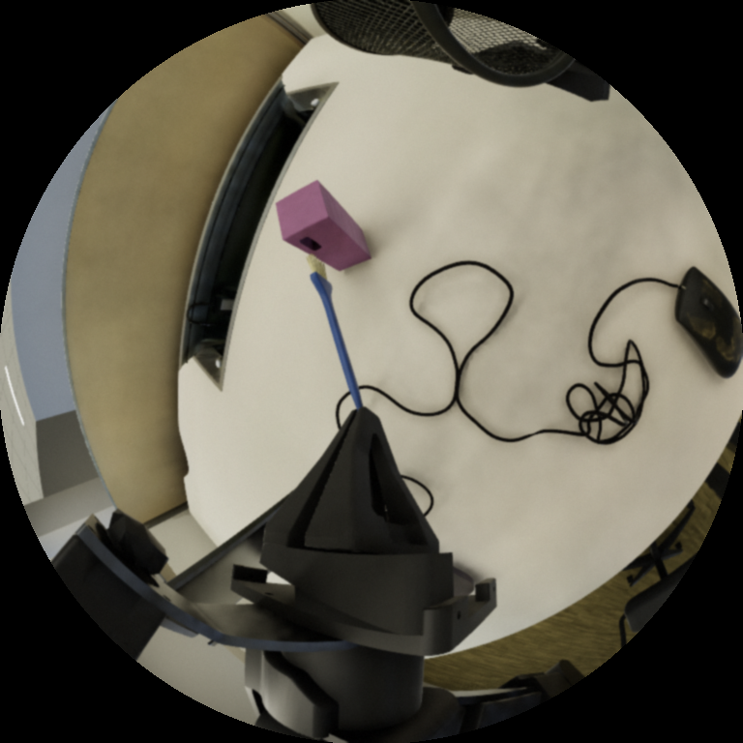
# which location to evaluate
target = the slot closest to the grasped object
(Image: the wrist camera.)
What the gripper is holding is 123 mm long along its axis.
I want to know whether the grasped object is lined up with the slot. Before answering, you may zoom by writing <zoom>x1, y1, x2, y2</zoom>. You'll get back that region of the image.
<zoom>220, 200, 380, 360</zoom>
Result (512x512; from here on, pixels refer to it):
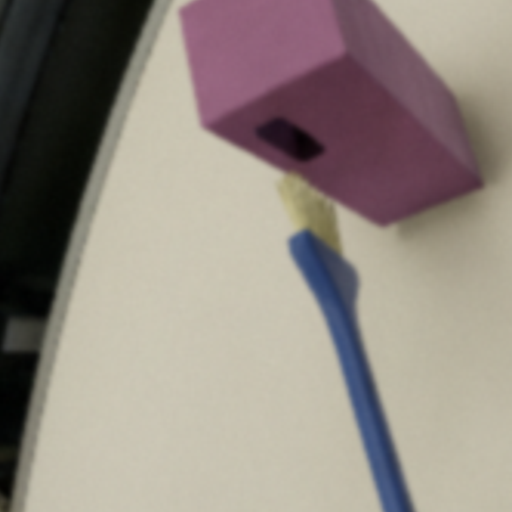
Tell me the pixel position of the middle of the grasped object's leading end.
[305, 191]
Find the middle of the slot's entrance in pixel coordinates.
[291, 140]
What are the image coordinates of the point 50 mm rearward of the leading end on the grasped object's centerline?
[366, 400]
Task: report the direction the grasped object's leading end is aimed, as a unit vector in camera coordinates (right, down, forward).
[-0.31, -0.93, 0.19]
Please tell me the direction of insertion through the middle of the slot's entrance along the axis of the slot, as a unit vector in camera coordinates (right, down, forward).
[-0.28, -0.96, -0.04]
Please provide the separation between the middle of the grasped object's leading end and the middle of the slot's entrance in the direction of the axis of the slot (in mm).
14.2 mm
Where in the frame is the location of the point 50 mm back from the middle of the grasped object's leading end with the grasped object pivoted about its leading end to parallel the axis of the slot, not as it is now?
[365, 419]
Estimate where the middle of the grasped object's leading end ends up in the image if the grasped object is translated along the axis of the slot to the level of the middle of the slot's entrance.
[290, 134]
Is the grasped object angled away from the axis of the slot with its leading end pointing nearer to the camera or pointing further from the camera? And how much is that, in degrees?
Further, 14°
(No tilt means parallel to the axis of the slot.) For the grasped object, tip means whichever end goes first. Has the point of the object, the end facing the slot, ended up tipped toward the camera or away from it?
Away from it
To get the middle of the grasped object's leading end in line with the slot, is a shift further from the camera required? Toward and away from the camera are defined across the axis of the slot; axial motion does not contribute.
Yes
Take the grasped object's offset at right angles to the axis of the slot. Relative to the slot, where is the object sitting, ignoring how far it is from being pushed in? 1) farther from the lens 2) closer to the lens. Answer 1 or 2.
2
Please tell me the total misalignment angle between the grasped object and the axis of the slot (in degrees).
14°
